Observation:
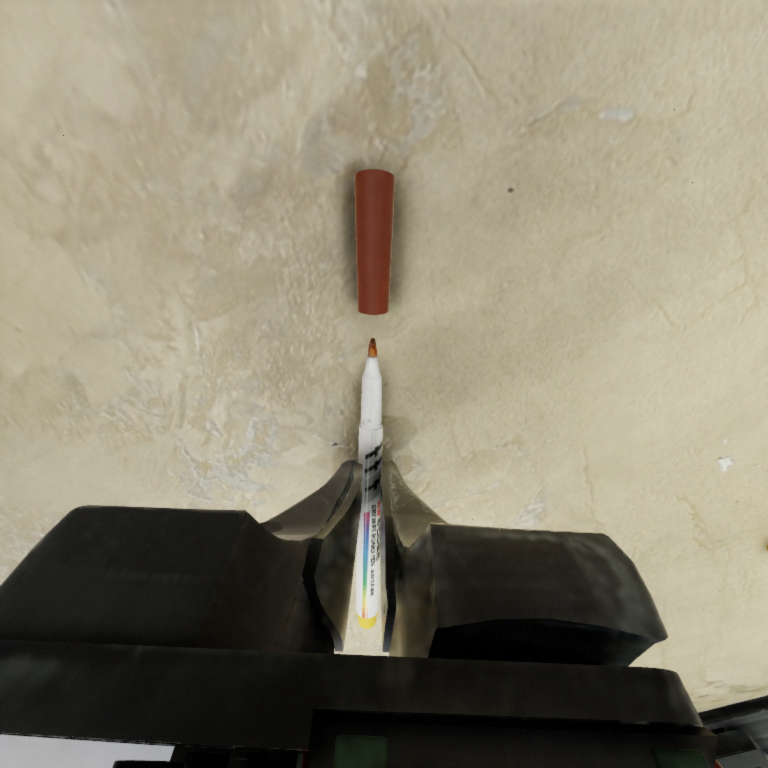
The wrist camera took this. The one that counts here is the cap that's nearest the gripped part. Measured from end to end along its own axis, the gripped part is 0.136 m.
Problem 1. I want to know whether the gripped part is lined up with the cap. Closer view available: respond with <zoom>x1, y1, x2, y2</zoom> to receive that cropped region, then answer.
<zoom>260, 270, 440, 450</zoom>
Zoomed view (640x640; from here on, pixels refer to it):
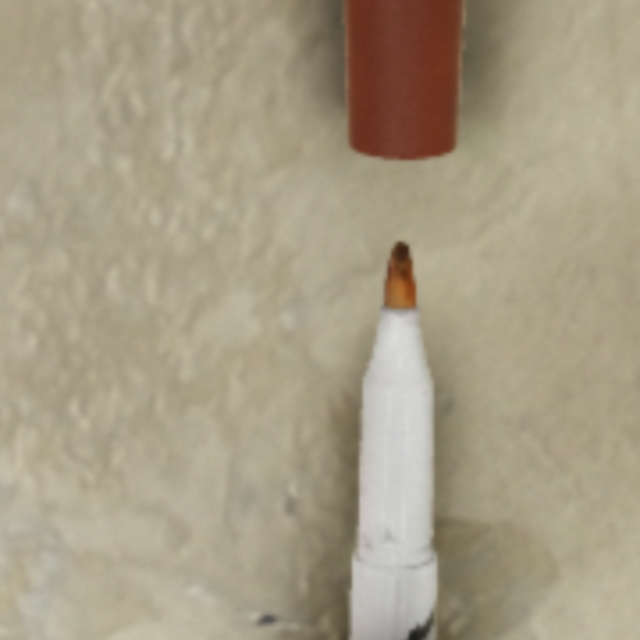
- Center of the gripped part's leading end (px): [401, 240]
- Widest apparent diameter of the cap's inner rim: 95 px
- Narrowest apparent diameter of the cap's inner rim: 25 px
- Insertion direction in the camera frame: [0.03, -0.89, -0.46]
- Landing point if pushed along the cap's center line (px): [402, 123]
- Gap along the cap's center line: 12.9 mm
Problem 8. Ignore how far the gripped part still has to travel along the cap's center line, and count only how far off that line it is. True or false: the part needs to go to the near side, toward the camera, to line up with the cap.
True
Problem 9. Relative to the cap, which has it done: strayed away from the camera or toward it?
away
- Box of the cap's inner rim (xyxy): [355, 132, 450, 158]
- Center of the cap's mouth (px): [402, 145]
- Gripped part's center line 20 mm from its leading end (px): [397, 417]
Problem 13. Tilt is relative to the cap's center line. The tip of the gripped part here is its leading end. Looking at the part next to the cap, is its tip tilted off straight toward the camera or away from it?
Its tip is tilted off away from the camera.
